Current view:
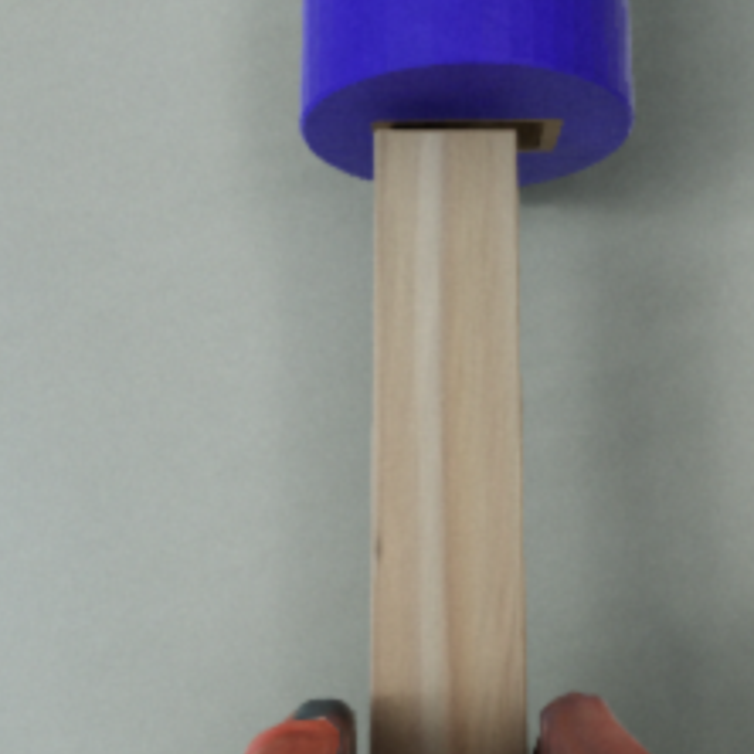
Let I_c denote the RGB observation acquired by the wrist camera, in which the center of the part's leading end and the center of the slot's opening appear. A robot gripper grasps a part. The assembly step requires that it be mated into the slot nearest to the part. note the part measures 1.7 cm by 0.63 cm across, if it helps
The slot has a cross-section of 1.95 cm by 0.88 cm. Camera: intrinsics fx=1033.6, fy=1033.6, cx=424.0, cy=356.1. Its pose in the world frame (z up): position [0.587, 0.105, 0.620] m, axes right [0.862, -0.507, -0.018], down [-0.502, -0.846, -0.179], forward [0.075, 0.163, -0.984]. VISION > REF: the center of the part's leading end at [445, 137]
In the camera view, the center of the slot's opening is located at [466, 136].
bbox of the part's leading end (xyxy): [374, 126, 517, 148]
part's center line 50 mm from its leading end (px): [447, 554]
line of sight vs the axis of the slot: 68°
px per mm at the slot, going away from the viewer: 3.0
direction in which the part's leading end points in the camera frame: [0.00, -0.98, 0.19]
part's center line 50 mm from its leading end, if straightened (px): [450, 553]
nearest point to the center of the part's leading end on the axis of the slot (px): [466, 156]
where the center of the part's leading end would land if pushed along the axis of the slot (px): [445, 117]
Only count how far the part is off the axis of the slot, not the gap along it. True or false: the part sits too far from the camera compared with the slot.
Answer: False
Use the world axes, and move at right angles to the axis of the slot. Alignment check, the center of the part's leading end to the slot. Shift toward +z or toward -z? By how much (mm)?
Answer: -z, 6.3 mm
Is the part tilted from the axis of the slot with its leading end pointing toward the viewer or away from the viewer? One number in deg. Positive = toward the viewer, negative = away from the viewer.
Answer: -1
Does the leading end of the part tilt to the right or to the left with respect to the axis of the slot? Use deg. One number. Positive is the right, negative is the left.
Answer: 0
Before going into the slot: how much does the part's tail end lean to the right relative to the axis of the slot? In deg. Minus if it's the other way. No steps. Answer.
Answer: 0
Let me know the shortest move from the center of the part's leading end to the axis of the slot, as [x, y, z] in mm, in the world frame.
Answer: [2.3, -1.3, -6.3]
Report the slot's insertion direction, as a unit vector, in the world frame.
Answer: [0.50, 0.87, 0.00]
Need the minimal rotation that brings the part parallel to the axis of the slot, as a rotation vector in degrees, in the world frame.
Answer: [1, 0, 0]
